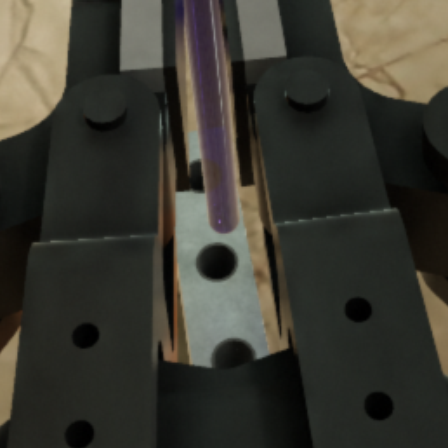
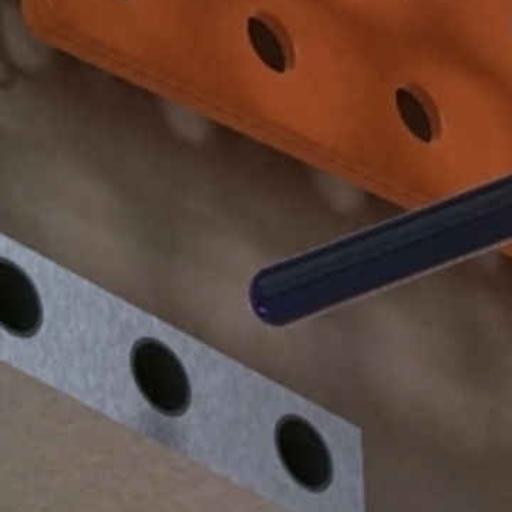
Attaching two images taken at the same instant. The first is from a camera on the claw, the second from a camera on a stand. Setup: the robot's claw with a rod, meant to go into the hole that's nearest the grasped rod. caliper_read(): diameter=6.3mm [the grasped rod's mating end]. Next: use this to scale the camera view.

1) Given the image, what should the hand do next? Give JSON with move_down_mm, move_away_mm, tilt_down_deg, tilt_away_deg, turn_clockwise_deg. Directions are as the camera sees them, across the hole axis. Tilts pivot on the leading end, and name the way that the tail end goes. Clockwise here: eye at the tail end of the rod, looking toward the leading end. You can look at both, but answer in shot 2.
{"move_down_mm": 1.7, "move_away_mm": -1.5, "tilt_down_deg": -8, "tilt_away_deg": -7, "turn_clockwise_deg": 0}
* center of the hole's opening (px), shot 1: (217, 262)
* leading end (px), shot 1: (224, 223)
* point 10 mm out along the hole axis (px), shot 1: (214, 234)
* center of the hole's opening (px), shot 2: (160, 377)
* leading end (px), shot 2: (253, 305)
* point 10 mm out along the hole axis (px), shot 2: (231, 336)
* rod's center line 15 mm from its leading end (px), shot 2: (379, 257)
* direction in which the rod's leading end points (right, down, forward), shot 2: [-0.83, 0.32, 0.47]
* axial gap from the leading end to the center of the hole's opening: 13.1 mm
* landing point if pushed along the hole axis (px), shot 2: (160, 358)
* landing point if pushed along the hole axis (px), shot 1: (227, 260)
